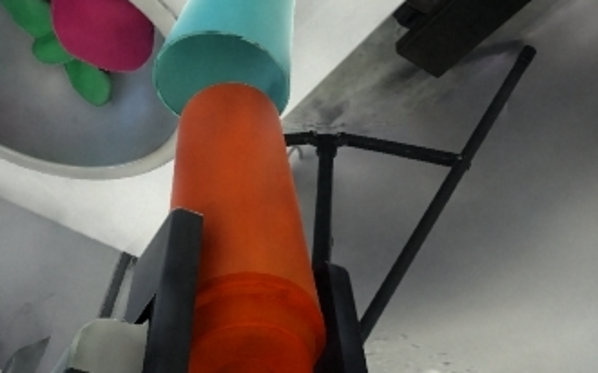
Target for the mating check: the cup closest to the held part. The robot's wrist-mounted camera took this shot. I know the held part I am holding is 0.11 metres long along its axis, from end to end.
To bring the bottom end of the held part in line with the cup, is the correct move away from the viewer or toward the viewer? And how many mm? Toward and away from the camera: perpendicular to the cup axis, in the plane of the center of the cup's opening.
7 mm toward
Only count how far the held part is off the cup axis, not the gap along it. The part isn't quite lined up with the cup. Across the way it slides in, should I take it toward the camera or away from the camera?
toward
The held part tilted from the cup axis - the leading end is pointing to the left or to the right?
left
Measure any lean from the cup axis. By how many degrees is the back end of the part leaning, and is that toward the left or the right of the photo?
8°, toward the right.
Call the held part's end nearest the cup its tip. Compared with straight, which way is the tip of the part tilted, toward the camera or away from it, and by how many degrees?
Away from the camera, 18°
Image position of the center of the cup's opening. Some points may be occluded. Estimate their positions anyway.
(220, 86)
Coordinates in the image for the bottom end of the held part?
(229, 125)
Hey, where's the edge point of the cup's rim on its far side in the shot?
(209, 129)
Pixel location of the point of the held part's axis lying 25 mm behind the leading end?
(232, 171)
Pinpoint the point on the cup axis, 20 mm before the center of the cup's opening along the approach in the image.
(208, 130)
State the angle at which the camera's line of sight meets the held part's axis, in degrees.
31
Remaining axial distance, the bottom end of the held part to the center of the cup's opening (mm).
9 mm
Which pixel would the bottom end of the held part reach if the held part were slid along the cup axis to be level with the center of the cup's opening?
(234, 105)
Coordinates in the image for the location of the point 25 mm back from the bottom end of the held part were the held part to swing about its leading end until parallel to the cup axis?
(214, 187)
